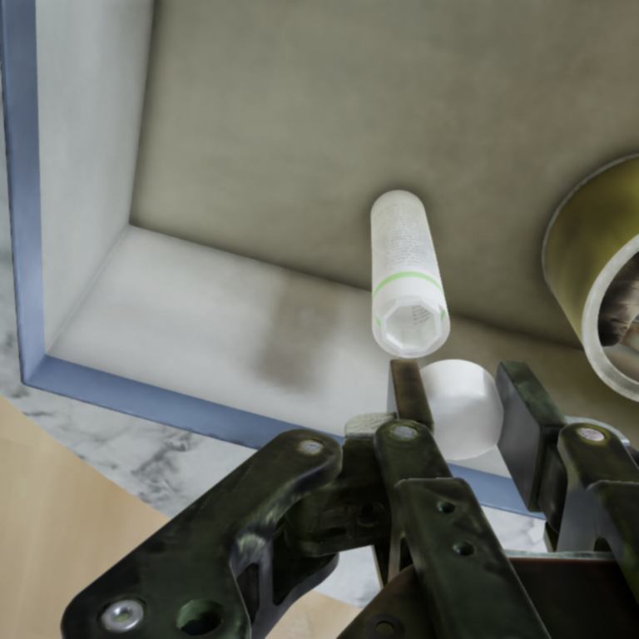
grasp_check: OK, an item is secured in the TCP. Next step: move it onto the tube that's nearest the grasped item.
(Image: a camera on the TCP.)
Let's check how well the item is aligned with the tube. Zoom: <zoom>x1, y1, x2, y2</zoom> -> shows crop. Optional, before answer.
<zoom>370, 300, 560, 490</zoom>
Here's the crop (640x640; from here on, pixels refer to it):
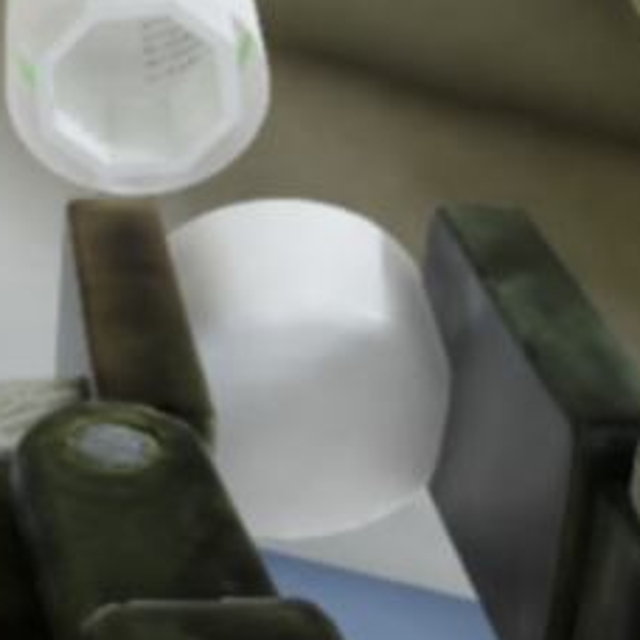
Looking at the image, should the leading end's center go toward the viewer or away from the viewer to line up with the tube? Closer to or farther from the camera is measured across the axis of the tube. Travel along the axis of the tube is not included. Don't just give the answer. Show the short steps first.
Leading end at (273, 319), tube at (137, 91)
Gap along the axis ≈ 26.7 mm
Pushed straight on, it lands at (237, 142)
Its miss has a component of 66.1 px away from the viewer
Scale that way ≈ 9.23 px/mm
Offset = 66.1 / 9.23 = 7.2 mm
Answer: toward
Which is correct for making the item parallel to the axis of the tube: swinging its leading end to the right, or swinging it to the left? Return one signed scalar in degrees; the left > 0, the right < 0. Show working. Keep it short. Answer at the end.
Leading end at (273, 319)
10 mm back along its center line: (290, 397)
If it were straight, that would be at (289, 398)
The difference has a component of 1.3 px to the right
At about 13.18 px/mm, that's 1.3 / 13.18 = 0.1 mm
Its rear end leans asin(0.1 / 10) = 1° that way, so its leading end points to the left
Answer: -1
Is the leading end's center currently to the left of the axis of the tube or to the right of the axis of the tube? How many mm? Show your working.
Leading end at (273, 319), tube at (137, 91)
Gap along the axis ≈ 26.7 mm
Pushed straight on, it lands at (237, 142)
Its miss has a component of 90.2 px to the right
Scale that way ≈ 11.06 px/mm
Offset = 90.2 / 11.06 = 8.2 mm
Answer: right, 8.2 mm
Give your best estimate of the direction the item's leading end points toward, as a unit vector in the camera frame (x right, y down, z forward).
[0.05, -0.49, 0.87]
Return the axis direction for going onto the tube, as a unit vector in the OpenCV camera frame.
[0.06, -0.51, 0.86]
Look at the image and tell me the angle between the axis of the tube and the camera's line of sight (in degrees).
32 deg
